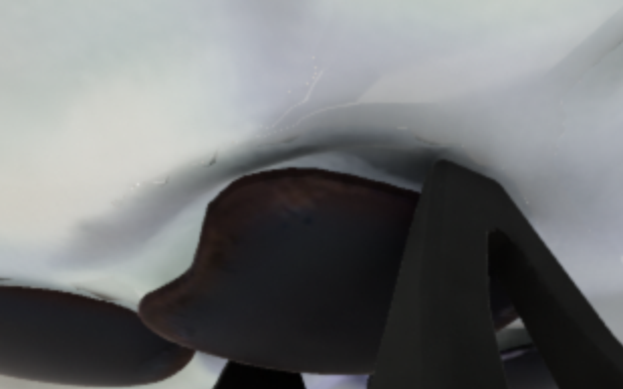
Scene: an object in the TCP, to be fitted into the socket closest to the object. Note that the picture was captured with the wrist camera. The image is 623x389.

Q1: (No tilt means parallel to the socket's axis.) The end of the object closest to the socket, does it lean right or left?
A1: It leans left.
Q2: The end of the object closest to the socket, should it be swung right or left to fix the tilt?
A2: It should be swung right.
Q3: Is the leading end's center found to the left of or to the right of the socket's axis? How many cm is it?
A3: 0.36 cm left
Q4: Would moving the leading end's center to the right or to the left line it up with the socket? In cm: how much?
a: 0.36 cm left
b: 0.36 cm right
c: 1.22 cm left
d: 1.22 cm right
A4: b
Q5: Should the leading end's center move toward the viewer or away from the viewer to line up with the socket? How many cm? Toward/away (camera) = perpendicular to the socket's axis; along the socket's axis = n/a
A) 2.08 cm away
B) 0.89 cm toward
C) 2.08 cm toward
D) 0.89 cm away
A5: D
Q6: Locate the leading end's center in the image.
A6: (339, 293)
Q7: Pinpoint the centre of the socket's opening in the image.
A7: (356, 269)
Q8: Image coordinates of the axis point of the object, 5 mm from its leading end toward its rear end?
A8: (340, 315)
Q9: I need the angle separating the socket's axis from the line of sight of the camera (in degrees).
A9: 61
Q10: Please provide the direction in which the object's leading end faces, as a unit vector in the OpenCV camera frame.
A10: [-0.05, -0.82, 0.57]
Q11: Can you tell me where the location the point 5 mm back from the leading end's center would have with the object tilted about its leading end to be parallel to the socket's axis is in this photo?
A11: (339, 315)
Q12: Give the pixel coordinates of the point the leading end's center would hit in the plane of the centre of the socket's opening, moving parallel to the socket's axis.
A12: (340, 250)
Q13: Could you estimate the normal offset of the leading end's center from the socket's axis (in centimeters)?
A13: 0.96
